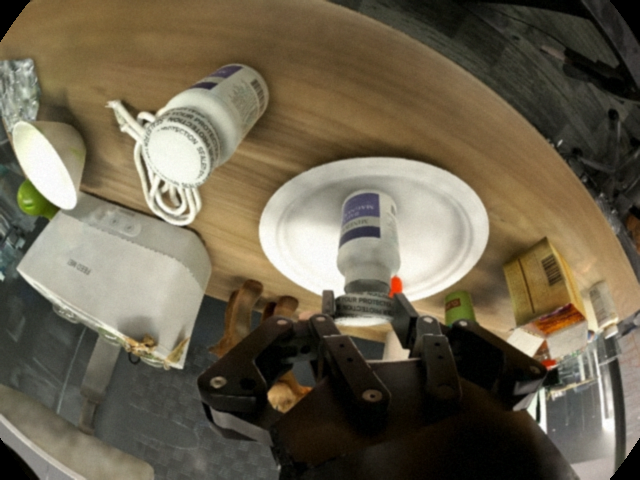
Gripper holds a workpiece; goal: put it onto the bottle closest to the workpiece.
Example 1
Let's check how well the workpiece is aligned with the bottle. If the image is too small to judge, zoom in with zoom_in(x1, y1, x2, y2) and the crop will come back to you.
zoom_in(300, 240, 410, 350)
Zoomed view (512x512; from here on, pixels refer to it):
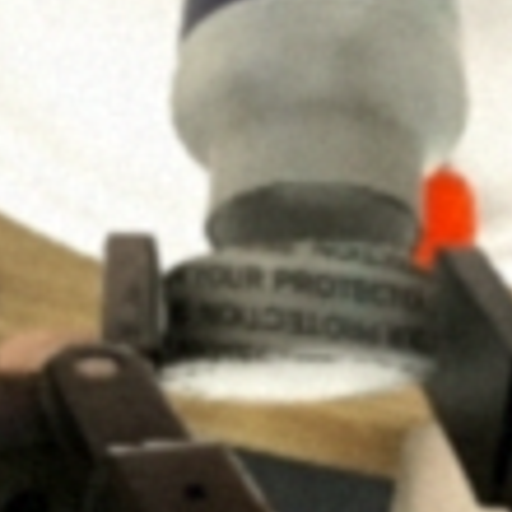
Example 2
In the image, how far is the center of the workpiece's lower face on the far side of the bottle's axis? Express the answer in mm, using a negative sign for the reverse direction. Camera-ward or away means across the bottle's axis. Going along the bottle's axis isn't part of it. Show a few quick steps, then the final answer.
Leading end at [292, 276], bottle at [314, 237]
Gap along the axis ≈ 6.6 mm
Pushed straight on, it lands at [295, 235]
Its miss has a component of 1.5 px nearer to the camera
Scale that way ≈ 3.31 px/mm
Offset = 1.5 / 3.31 = 0.5 mm
Answer: -0.5
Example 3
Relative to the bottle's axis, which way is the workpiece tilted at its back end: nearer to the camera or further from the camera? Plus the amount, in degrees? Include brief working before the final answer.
Leading end at [292, 276]
10 mm back along its center line: [294, 345]
If it were straight, that would be at [288, 340]
The difference has a component of 6.0 px further from the camera
At about 2.86 px/mm, that's 6.0 / 2.86 = 2.1 mm
Its back end leans asin(2.1 / 10) = 12° that way, so its leading end points nearer to the camera
Answer: 12° further
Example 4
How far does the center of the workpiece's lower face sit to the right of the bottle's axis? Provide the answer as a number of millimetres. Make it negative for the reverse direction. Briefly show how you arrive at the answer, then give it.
Leading end at [292, 276], bottle at [314, 237]
Gap along the axis ≈ 6.6 mm
Pushed straight on, it lands at [295, 235]
Its miss has a component of 19.6 px to the left
Scale that way ≈ 6.93 px/mm
Offset = 19.6 / 6.93 = 2.8 mm
Answer: -2.8
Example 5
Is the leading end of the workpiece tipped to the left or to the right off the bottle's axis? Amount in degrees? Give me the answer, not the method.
4° left
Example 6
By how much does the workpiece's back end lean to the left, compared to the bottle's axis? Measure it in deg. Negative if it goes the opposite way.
-4
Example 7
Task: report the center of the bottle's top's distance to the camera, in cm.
17.5 cm
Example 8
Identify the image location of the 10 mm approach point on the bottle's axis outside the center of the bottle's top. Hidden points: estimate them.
[311, 300]
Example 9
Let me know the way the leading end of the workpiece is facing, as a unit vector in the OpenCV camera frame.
[0.03, -0.89, 0.46]
